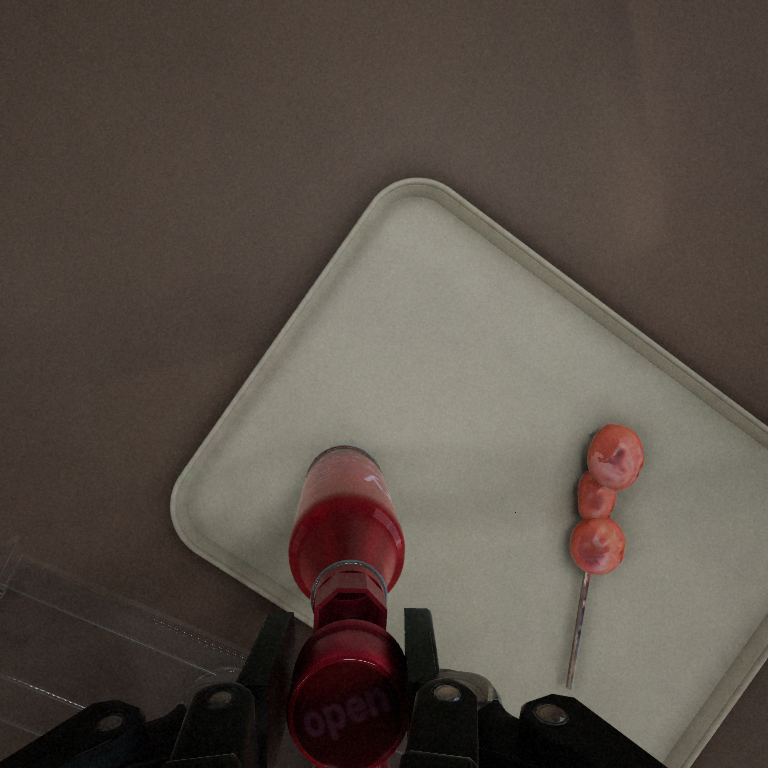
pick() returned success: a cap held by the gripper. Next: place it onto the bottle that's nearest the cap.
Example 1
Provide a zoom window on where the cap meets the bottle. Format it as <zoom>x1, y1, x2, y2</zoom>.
<zoom>260, 548, 480, 768</zoom>
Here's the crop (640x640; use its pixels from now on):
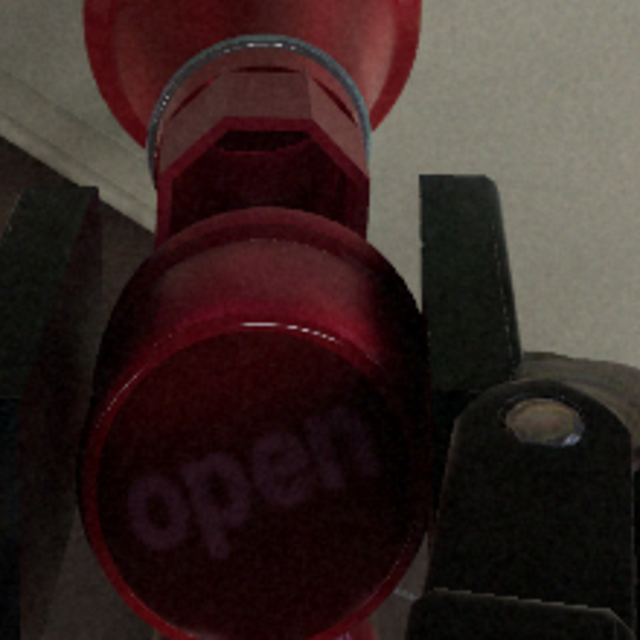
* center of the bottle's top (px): x=262, y=221
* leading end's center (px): x=265, y=374
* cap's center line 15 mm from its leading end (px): x=256, y=470
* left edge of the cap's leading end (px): x=98, y=382
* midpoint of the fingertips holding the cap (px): x=271, y=301
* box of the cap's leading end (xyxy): [99, 206, 432, 542]
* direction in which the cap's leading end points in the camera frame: [-0.01, 0.01, 1.00]
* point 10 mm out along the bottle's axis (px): x=264, y=268
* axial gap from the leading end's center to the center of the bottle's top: 30.4 mm
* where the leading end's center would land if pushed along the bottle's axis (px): x=259, y=211
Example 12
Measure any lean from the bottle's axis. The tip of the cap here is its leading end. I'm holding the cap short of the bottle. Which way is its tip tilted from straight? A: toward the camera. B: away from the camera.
B
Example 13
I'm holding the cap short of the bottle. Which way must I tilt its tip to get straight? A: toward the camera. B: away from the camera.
A
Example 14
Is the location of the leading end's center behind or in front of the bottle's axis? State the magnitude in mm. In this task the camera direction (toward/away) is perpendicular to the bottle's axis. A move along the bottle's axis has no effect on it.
in front, 1.0 mm
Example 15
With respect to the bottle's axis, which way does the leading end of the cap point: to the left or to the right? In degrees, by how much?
right, 4.1°
